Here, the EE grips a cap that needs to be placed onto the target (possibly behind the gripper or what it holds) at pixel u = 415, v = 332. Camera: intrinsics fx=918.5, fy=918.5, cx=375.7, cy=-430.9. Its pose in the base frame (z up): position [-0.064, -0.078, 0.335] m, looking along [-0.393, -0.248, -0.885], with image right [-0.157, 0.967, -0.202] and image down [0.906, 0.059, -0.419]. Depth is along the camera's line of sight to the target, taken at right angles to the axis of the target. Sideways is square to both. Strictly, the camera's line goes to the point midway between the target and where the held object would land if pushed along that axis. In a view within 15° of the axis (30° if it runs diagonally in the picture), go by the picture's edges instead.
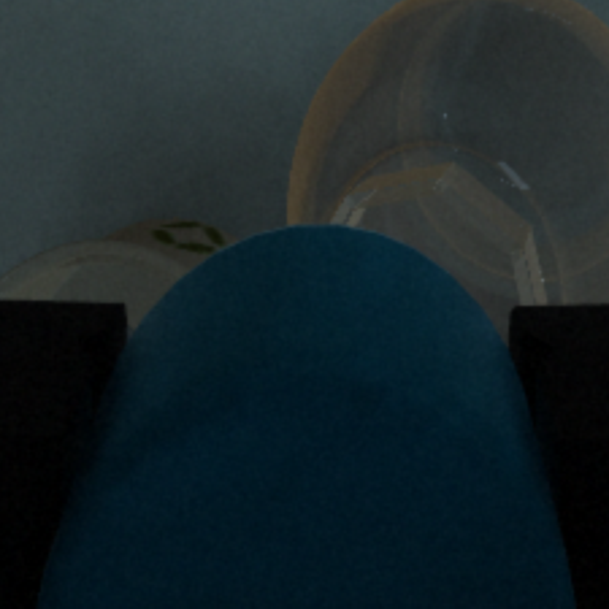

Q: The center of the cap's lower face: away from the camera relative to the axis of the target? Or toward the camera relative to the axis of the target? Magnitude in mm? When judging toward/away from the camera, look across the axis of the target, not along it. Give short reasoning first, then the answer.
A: Leading end at (313, 448), target at (415, 332)
Gap along the axis ≈ 26.4 mm
Pushed straight on, it lands at (385, 331)
Its miss has a component of 21.0 px away from the camera
Scale that way ≈ 11.81 px/mm
Offset = 21.0 / 11.81 = 1.8 mm
Answer: away, 1.8 mm
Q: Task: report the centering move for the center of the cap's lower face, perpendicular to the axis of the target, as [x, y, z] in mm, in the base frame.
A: [-0.6, 2.8, 0.0]
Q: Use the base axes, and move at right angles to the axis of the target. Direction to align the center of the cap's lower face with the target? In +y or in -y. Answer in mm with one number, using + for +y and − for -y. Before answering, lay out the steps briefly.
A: Move right ≈ 2.3 mm, along [0.44, 0.90, 0.00]
Move away from the camera ≈ -1.8 mm, along [0.90, -0.44, 0.00]
y: 2.3 × 0.9 + -1.8 × -0.44 = 2.9 mm
Answer: 2.9
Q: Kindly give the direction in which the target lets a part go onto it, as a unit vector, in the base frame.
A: [0.00, 0.00, -1.00]
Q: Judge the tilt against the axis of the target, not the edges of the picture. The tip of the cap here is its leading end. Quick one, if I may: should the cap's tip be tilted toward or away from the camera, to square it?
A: Away
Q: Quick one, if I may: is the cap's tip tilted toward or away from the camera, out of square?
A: Toward
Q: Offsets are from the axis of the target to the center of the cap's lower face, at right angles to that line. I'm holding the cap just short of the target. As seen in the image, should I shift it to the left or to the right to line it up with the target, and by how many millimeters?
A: To the right, 2.3 mm
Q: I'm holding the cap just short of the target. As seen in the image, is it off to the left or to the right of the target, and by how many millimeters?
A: To the left, 2.3 mm
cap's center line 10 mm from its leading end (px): (309, 586)
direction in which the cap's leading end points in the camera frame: [-0.04, 0.12, 0.99]
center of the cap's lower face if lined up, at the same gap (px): (353, 450)
